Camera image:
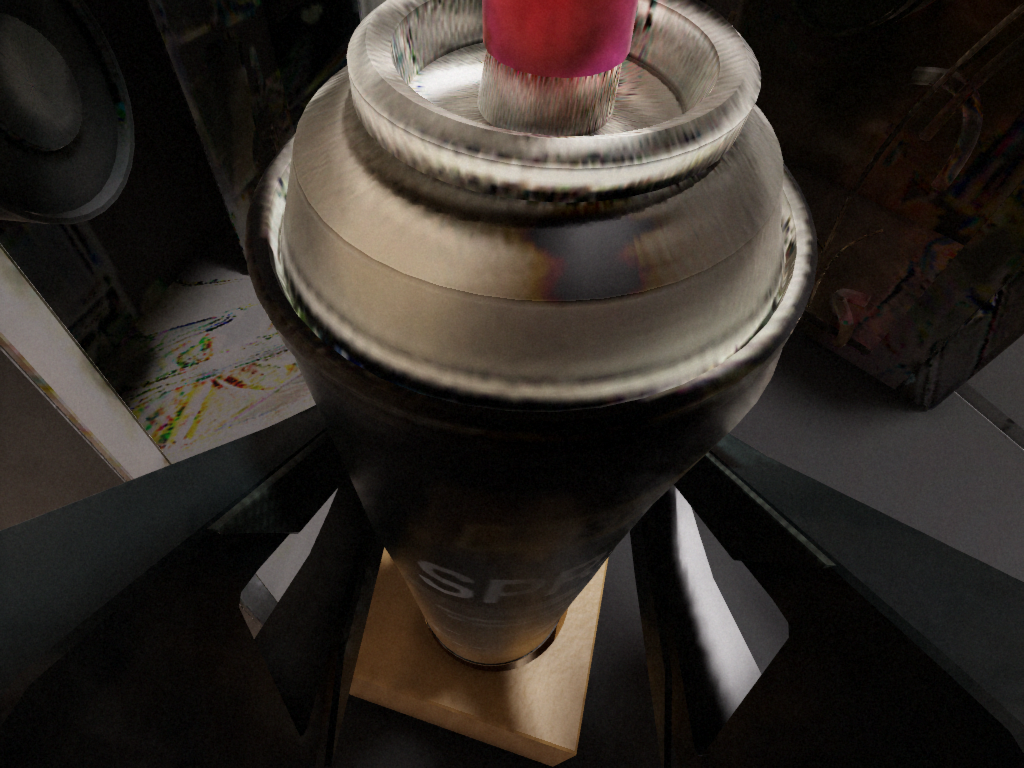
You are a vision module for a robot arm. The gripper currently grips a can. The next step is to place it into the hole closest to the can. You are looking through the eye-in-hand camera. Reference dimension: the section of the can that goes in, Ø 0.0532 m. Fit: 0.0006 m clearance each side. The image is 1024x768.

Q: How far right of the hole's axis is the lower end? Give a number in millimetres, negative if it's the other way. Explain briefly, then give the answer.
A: Lower end at [493, 581], hole at [495, 586]
Gap along the axis ≈ 2.8 mm
Pushed straight in, it lands at [493, 584]
Its miss has a component of 2.4 px left
Scale that way ≈ 2.76 px/mm
Offset = 2.4 / 2.76 = 0.9 mm
So: -0.9
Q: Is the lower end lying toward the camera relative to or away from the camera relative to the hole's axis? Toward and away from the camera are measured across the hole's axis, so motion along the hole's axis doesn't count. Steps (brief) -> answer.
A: Lower end at [493, 581], hole at [495, 586]
Gap along the axis ≈ 2.8 mm
Pushed straight in, it lands at [493, 584]
Its miss has a component of 2.2 px away from the camera
Scale that way ≈ 2.82 px/mm
Offset = 2.2 / 2.82 = 0.8 mm
So: away
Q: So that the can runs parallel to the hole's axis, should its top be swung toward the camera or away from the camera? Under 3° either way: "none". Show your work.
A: If it were straight, the can would be seen about 19° from end-on
It's seen about 12° from end-on
Its top leans 19 - 12 = 7° toward the camera, so its lower end points away from the camera
So: away
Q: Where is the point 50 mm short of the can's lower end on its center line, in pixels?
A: [498, 541]
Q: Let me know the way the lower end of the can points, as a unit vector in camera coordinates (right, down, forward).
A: [-0.06, 0.55, 0.83]
